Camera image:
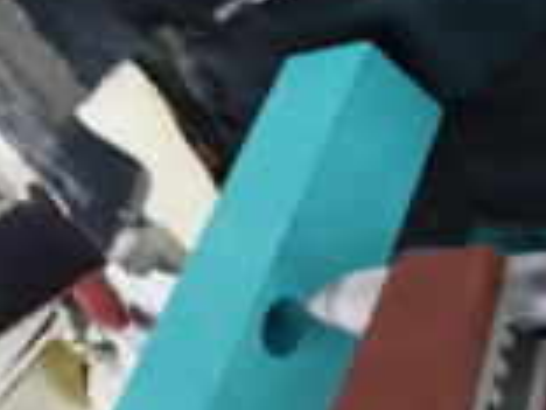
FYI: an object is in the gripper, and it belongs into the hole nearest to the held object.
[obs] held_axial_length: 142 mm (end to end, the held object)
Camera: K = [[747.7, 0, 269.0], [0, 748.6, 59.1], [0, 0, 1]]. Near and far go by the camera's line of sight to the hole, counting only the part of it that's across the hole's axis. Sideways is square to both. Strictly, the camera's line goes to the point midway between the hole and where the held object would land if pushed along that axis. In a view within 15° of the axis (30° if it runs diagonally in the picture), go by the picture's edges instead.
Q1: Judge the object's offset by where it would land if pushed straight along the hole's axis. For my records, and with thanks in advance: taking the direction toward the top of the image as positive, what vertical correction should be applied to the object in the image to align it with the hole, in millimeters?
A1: -4.9 mm

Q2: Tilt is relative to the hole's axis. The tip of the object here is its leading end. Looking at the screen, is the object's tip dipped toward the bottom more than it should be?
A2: Yes

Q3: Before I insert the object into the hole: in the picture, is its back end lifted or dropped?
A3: Lifted

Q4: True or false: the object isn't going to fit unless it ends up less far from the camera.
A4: True

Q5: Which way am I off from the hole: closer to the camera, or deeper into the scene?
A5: Deeper into the scene.
